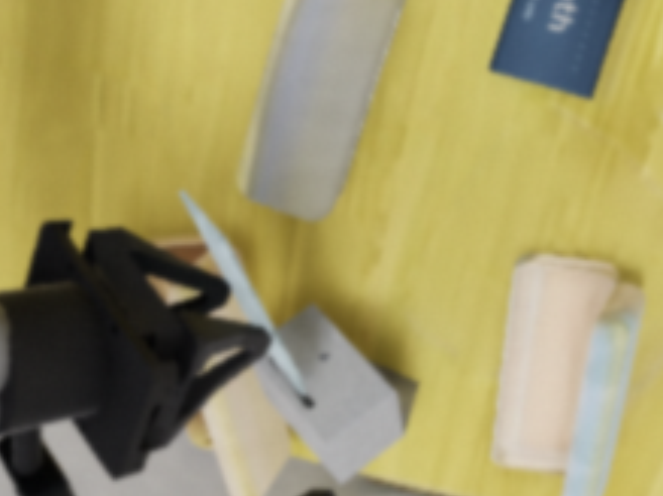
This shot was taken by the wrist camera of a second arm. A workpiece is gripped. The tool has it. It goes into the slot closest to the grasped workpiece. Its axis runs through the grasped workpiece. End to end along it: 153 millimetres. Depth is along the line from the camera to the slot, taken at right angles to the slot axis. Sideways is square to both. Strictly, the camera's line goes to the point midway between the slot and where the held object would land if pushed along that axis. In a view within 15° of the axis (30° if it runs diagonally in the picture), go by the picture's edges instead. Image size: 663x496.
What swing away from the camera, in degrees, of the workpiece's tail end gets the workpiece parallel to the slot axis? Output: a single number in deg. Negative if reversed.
+3
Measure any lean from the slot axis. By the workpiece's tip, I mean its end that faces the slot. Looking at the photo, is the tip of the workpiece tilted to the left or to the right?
To the right.
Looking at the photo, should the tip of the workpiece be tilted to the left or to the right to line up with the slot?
To the left.
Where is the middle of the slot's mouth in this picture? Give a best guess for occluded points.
(290, 381)
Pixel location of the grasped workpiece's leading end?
(284, 368)
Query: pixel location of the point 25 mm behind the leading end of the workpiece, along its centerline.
(273, 349)
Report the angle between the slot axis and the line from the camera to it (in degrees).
31
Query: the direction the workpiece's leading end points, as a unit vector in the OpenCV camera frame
[-0.03, 0.47, 0.88]
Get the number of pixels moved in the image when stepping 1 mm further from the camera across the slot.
1.5
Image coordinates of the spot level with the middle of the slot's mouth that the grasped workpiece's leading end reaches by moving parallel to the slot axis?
(288, 380)
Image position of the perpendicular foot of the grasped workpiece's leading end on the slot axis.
(285, 370)
